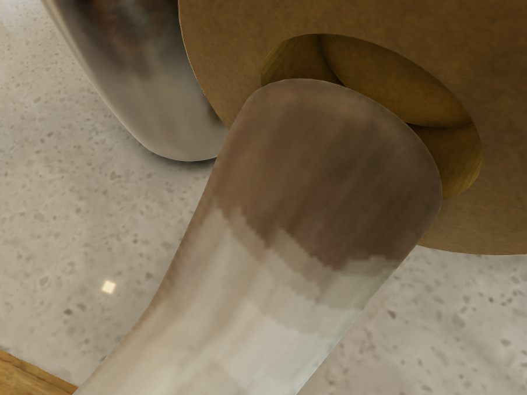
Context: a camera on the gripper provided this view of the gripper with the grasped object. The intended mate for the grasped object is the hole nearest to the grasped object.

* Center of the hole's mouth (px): (357, 131)
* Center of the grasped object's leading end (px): (344, 146)
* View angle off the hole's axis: 55.1°
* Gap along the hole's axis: 3.8 mm
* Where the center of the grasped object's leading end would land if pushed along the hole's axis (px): (352, 134)
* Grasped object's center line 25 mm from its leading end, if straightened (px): (286, 237)

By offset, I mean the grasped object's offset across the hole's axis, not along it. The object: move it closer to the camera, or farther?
Closer

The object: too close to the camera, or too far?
Too far
